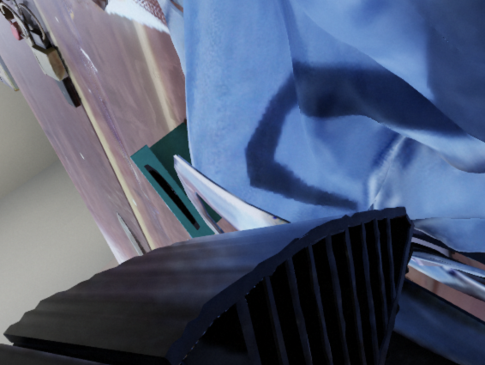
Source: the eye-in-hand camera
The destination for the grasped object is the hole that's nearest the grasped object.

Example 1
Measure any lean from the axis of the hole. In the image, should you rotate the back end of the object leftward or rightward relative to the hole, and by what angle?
Leftward, 16°

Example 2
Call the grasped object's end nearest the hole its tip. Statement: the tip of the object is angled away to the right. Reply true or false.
false

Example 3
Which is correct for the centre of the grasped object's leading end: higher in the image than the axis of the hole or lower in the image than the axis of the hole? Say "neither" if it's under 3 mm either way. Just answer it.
neither

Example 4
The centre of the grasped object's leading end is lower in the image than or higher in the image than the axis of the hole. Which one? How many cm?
0.14 cm lower

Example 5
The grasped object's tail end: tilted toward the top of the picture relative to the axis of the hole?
No

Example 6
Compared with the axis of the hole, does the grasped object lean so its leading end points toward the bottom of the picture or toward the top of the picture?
Up
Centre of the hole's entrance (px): (173, 195)
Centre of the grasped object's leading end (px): (193, 202)
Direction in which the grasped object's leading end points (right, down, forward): [-0.41, -0.02, 0.91]

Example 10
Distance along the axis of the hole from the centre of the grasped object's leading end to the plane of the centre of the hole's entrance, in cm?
Can't tell exactly when looking along the axis: roughly 9.20 to 12.10 cm. A side view would help.
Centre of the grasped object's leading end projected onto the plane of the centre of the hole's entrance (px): (180, 198)
